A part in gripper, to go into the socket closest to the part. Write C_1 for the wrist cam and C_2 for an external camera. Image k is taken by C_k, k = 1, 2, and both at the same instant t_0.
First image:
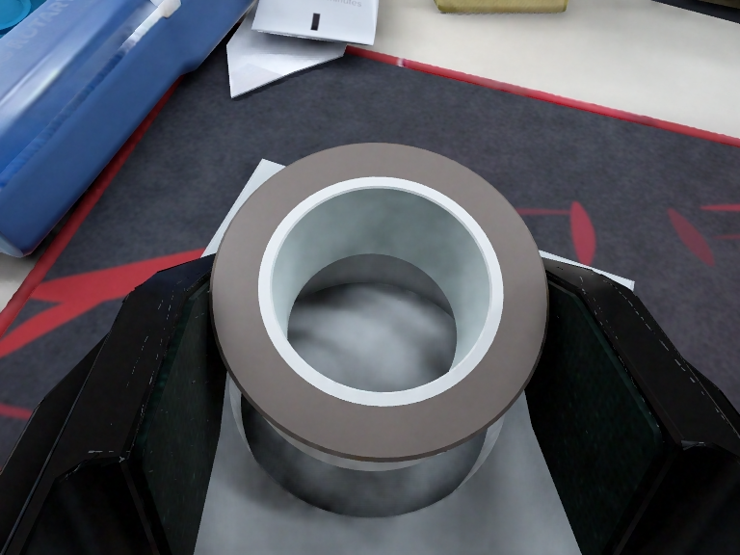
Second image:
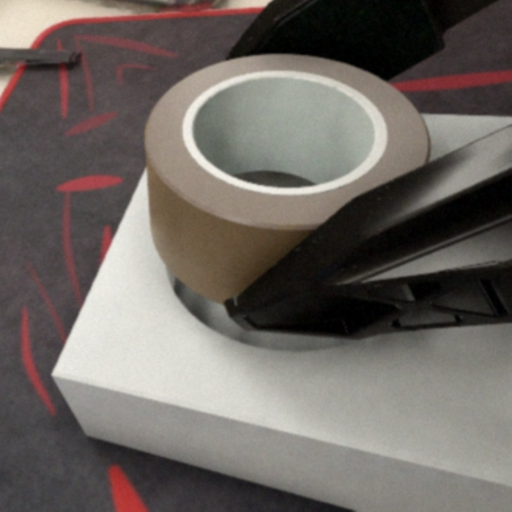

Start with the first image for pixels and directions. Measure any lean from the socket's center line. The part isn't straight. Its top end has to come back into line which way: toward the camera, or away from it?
away
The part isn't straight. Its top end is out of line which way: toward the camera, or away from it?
toward
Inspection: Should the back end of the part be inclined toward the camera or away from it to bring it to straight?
The back end should be inclined 7° away from the camera.
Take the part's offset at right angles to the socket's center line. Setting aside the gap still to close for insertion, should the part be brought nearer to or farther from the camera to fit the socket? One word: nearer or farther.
nearer
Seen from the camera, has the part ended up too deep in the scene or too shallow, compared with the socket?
Too deep
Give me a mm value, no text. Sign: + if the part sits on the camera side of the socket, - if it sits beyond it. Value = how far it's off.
-4.0
